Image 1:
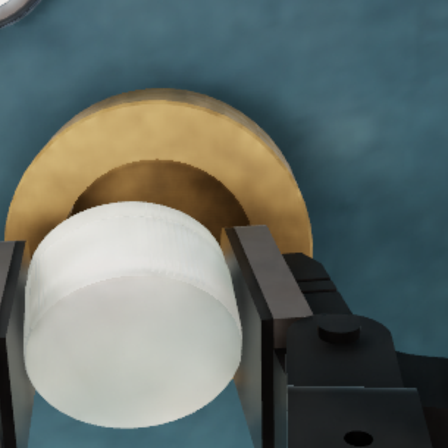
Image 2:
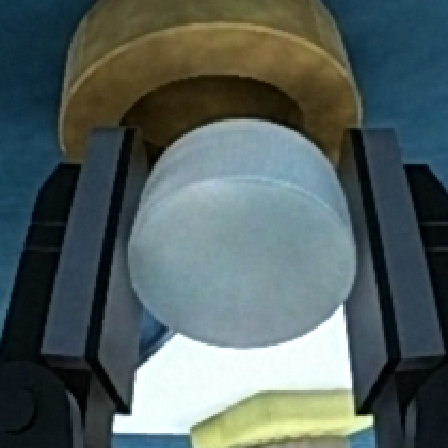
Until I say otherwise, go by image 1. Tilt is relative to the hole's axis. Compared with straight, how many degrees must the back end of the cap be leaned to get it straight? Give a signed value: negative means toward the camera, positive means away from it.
-22°
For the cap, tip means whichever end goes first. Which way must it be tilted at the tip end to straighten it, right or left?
right
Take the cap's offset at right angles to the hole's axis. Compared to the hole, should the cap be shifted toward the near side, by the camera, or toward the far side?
Toward the near side, 1 mm.
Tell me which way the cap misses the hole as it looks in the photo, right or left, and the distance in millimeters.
Left, 4 millimeters
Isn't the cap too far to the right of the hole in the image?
No
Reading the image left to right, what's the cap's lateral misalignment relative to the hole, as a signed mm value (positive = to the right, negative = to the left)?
-4 mm
